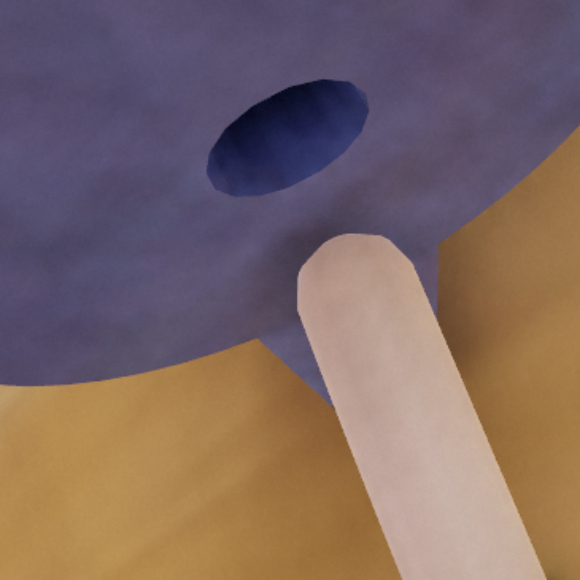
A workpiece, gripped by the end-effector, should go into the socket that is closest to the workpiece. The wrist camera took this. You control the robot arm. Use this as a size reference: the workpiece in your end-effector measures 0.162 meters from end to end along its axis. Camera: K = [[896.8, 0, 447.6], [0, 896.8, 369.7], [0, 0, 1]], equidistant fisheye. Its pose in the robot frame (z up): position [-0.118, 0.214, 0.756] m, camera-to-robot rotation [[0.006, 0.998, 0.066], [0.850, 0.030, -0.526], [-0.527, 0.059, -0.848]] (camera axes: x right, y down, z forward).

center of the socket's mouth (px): x=289, y=141
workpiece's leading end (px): x=337, y=244
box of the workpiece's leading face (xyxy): [289, 217, 385, 270]
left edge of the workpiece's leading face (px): x=291, y=265
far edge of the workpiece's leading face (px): x=347, y=261
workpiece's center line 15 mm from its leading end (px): x=428, y=464
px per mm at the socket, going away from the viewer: 9.4
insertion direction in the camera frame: [-0.48, -0.85, 0.24]
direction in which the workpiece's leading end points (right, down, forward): [-0.39, -0.89, 0.23]
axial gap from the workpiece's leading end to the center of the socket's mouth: 2.9 mm
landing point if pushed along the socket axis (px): x=318, y=209
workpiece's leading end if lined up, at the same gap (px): x=310, y=180
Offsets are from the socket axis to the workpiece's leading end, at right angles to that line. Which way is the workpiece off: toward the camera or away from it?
Away from the camera, 9.2 mm.
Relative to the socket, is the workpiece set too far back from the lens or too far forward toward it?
Too far back from the lens, 9.2 mm.
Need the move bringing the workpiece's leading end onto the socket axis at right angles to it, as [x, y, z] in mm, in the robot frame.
[-2.8, 4.3, 7.7]
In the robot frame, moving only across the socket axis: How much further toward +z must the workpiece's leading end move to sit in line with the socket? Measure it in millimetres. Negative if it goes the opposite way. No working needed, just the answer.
7.7
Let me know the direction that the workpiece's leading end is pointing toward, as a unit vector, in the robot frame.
[-0.88, -0.48, -0.04]
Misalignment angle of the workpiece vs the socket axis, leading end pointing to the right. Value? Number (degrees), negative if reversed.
6
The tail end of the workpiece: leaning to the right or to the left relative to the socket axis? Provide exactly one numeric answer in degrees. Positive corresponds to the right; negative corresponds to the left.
-6
